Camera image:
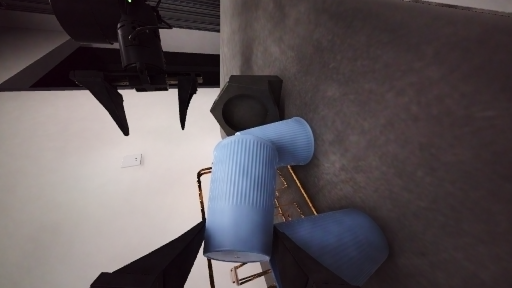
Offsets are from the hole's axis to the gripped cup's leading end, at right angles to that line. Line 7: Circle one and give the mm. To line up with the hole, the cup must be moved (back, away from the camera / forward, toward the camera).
Back, away from the camera, 7.8 mm
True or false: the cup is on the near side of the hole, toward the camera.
True
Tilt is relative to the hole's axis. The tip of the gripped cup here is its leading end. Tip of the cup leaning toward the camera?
Yes
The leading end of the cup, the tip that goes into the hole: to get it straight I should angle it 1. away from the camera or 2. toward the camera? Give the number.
1
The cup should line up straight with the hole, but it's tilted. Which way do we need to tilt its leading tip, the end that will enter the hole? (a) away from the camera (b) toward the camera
a
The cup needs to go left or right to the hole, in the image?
Left
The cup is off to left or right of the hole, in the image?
Right
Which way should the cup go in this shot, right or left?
It should go left.
